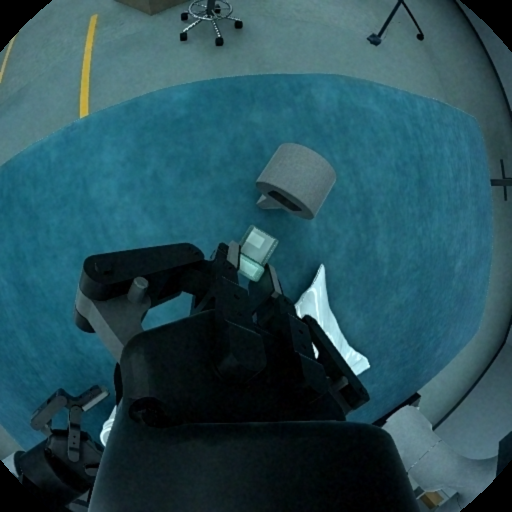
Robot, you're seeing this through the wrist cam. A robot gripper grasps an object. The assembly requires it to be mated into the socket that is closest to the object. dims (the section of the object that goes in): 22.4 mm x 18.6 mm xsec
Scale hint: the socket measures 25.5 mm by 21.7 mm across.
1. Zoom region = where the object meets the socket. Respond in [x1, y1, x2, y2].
[210, 160, 360, 310]
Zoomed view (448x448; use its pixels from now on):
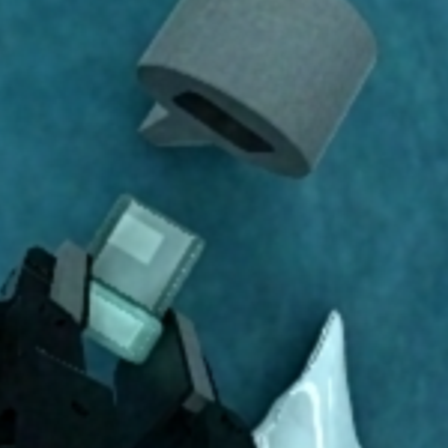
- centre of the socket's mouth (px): (221, 123)
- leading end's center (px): (163, 220)
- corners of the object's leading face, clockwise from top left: (122, 189), (208, 240), (199, 248), (122, 202)
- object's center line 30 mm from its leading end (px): (97, 329)
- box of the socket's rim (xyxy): [167, 88, 280, 153]
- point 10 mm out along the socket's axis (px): (201, 157)
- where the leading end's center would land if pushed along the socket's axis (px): (223, 121)
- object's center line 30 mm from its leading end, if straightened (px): (97, 328)

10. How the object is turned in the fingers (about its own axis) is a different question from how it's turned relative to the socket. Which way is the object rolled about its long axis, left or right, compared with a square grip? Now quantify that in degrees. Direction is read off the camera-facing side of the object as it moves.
left, 16°

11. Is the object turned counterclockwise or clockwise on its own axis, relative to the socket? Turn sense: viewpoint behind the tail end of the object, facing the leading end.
counterclockwise

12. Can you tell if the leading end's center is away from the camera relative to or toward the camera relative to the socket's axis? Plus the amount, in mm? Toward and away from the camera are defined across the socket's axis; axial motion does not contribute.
Can't tell exactly from this view: probably between 5.0 mm toward and 8.0 mm away. A closer look or another angle would help.
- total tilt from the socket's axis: 4°
